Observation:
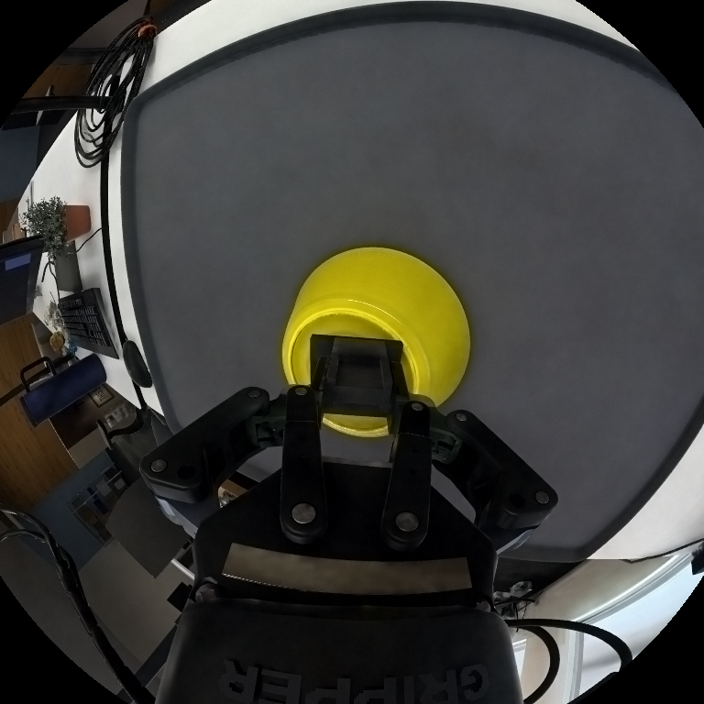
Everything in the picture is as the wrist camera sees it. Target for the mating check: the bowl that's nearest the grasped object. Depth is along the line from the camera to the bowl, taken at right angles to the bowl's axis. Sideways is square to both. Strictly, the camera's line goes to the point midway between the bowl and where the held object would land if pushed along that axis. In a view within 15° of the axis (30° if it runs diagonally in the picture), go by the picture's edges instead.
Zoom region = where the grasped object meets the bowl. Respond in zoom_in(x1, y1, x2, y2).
zoom_in(230, 220, 520, 510)
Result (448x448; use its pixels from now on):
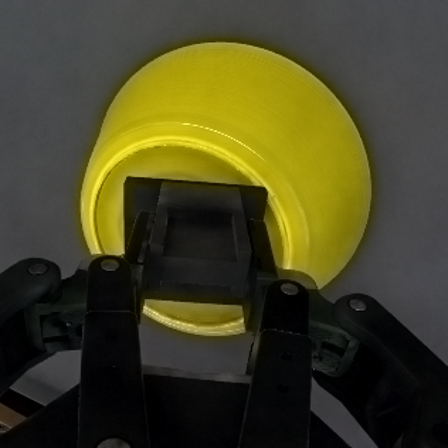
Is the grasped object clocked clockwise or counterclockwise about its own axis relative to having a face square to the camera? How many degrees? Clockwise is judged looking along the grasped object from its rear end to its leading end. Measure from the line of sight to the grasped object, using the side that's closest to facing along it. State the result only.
2.4 deg clockwise
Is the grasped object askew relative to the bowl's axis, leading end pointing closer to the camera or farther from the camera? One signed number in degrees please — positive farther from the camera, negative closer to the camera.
11.3
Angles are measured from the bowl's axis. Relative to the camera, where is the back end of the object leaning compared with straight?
Toward the camera
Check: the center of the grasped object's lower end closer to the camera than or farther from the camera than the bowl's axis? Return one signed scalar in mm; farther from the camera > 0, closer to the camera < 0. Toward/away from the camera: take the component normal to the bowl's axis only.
-13
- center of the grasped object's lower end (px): (190, 244)
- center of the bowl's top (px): (183, 241)
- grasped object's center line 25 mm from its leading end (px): (189, 276)
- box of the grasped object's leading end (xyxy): [125, 175, 265, 303]
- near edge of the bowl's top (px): (251, 149)
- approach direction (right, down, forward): [0.36, -0.41, 0.84]
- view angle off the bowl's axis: 37.0 deg
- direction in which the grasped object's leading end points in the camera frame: [0.02, -0.42, 0.91]
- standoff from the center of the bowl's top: 16 mm
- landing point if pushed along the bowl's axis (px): (202, 228)
